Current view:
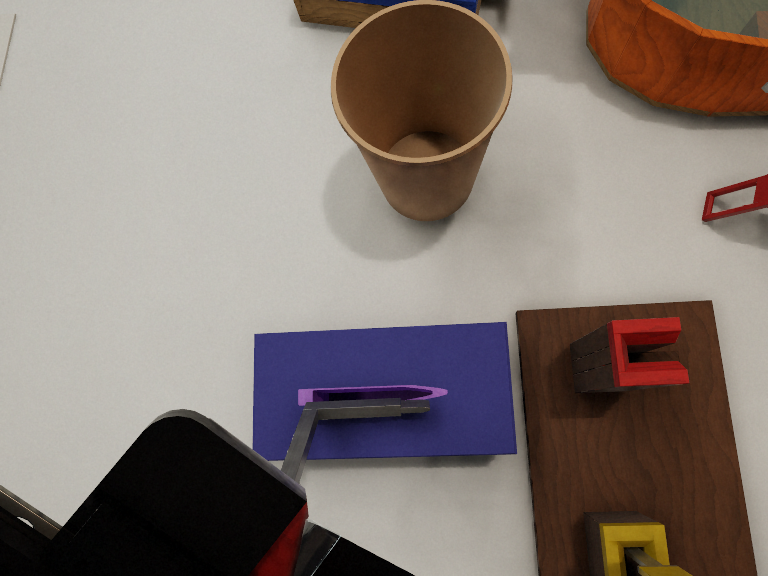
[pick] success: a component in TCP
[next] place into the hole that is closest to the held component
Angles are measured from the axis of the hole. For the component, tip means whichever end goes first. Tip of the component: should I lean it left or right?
Right.

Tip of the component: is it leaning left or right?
Left.

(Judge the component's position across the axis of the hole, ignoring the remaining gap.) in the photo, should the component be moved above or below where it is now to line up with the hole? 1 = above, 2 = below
1

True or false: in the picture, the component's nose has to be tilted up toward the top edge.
False

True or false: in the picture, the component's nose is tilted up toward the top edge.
True
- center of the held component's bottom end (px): (367, 404)
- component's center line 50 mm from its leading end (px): (358, 472)
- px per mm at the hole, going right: 2.3
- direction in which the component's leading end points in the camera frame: [0.03, -0.25, 0.97]

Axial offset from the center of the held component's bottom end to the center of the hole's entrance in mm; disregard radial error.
Unclear from nearly end-on: roughly 1 to 27 mm. A side view would help.
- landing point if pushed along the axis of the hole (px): (369, 404)
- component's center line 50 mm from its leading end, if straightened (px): (347, 402)
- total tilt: 27 degrees
